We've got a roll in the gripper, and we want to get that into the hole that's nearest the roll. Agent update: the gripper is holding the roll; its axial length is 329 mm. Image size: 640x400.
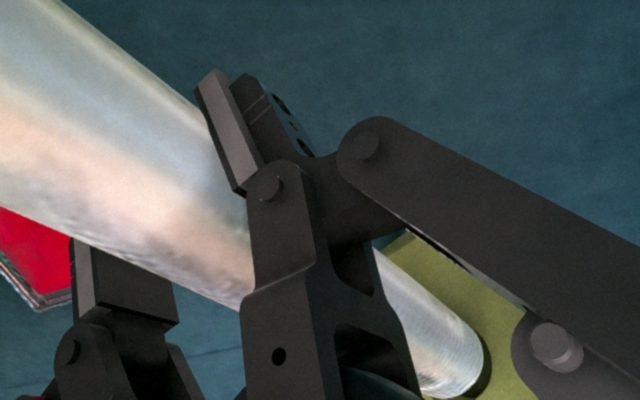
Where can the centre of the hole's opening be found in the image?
(450, 361)
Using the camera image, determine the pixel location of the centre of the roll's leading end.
(445, 358)
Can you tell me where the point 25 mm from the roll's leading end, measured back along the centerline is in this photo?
(421, 343)
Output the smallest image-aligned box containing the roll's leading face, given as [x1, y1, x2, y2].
[410, 320, 484, 398]
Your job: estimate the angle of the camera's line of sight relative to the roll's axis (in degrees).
25.9
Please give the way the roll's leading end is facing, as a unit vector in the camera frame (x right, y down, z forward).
[0.57, 0.45, 0.69]
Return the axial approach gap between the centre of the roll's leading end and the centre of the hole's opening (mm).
5.8
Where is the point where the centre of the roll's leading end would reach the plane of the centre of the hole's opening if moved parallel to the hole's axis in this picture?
(450, 357)
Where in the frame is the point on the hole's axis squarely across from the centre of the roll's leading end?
(444, 362)
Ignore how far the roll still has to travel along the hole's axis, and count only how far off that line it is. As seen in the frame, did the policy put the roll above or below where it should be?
Above
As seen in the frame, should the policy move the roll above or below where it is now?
Below
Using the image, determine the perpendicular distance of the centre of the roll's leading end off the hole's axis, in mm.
1.9
